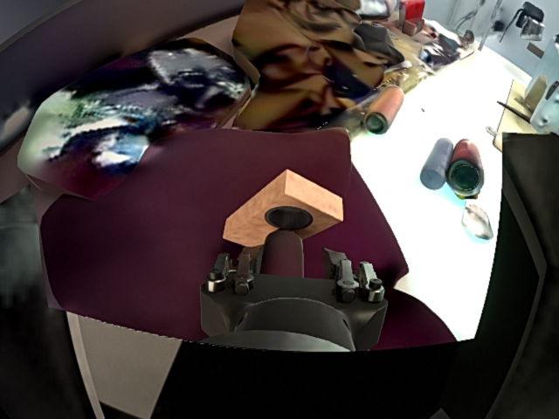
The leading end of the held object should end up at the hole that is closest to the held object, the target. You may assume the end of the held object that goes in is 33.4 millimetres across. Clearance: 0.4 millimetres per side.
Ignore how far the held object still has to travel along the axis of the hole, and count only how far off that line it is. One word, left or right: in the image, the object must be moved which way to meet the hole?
right
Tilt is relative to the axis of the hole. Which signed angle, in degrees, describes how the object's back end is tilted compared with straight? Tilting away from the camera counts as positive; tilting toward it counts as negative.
-13°
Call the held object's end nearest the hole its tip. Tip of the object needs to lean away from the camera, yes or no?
No
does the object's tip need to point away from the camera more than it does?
no
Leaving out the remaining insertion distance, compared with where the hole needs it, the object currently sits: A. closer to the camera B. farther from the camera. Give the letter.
B
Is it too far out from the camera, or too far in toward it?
Too far out from the camera, 15.9 mm.
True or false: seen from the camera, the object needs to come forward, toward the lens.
True
